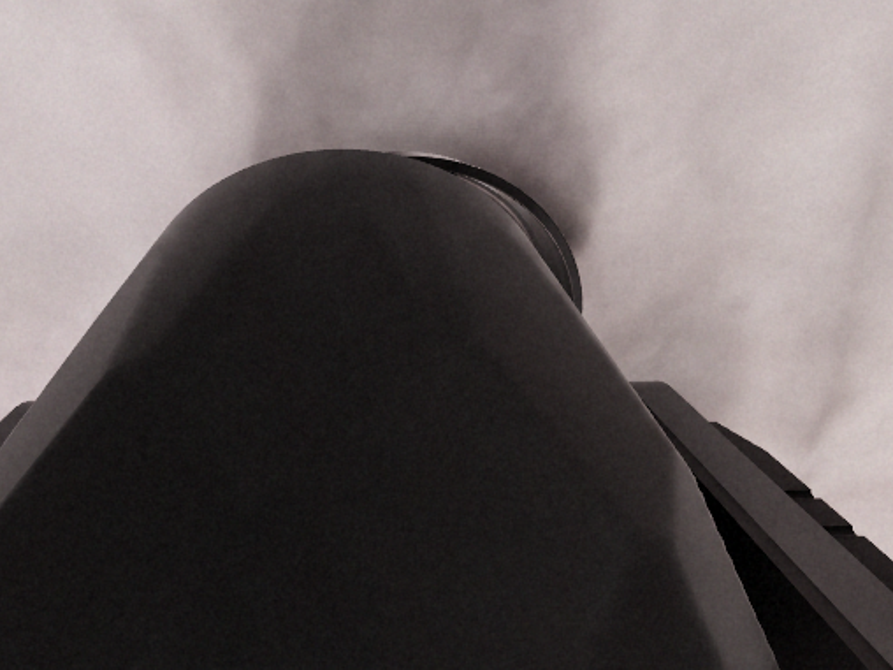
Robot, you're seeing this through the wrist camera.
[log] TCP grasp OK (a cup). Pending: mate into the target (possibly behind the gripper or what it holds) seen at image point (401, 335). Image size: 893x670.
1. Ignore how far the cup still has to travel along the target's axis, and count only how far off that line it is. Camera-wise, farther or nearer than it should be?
Nearer
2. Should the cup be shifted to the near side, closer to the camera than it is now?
No
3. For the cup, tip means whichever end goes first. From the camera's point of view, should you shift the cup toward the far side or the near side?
The far side
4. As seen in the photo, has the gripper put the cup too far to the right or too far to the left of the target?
It has put it too far to the left.
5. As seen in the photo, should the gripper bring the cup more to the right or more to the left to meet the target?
It should bring it more to the right.
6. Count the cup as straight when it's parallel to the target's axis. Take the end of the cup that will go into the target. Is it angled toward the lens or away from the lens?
Toward the lens
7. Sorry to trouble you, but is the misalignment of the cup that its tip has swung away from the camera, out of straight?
No
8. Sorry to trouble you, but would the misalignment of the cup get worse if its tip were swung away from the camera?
No
